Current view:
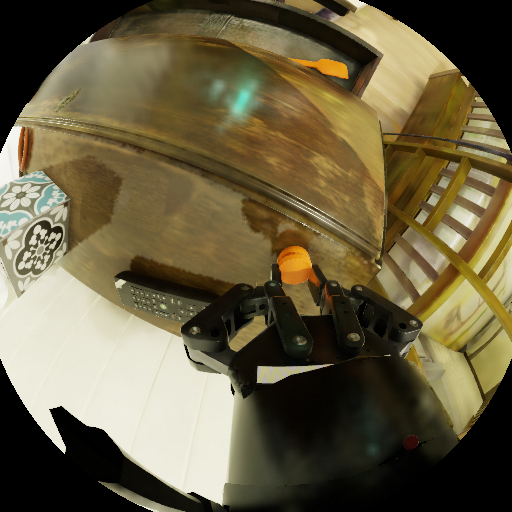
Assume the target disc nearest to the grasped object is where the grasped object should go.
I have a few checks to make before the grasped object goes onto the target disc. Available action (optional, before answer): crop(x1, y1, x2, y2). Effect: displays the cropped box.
crop(250, 210, 350, 310)
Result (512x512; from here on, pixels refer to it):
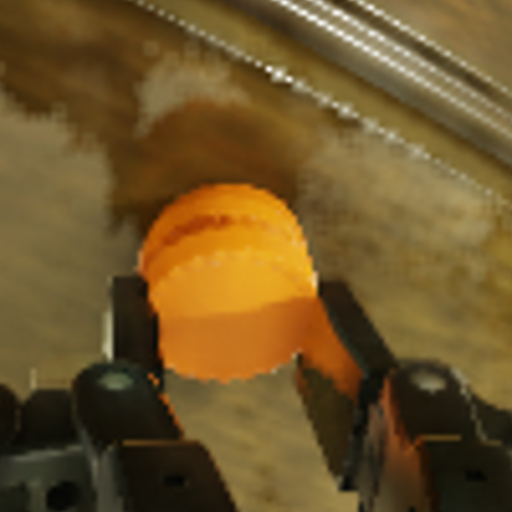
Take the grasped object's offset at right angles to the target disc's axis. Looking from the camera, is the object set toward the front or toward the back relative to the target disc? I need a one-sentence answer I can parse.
It is set toward the front.
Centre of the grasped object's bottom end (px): x=227, y=293
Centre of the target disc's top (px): x=223, y=287
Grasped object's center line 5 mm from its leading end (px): x=230, y=313
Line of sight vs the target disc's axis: 35.0°
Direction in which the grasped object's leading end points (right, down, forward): [0.05, -0.64, 0.77]
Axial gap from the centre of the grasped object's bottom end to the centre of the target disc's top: 7.6 mm
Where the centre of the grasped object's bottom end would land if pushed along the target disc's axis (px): x=223, y=270
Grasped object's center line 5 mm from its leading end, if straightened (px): x=229, y=310
